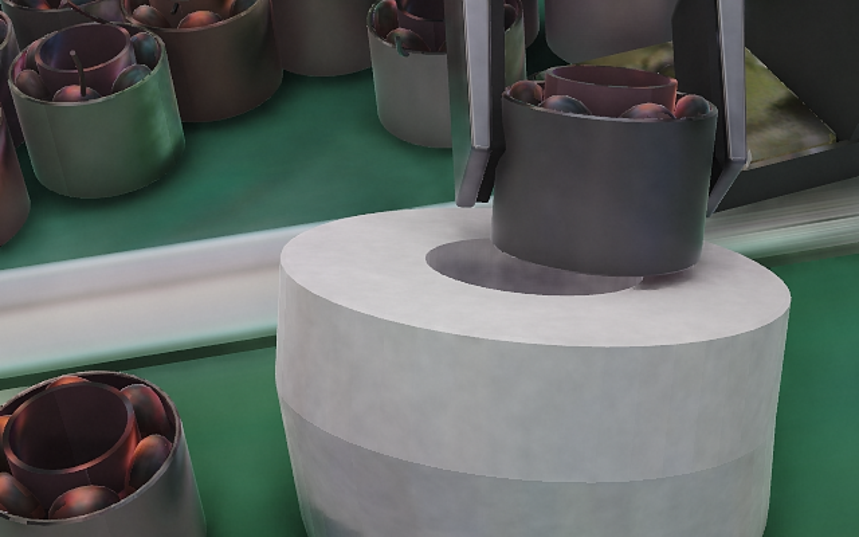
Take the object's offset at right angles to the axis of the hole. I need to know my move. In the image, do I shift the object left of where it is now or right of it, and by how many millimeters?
Left of it, 12.5 mm

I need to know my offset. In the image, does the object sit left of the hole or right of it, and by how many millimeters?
Right of it, 12.5 mm

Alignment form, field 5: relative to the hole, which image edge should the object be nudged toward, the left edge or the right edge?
Left edge

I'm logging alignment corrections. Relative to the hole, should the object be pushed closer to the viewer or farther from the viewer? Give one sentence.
It should be pushed closer to the viewer.
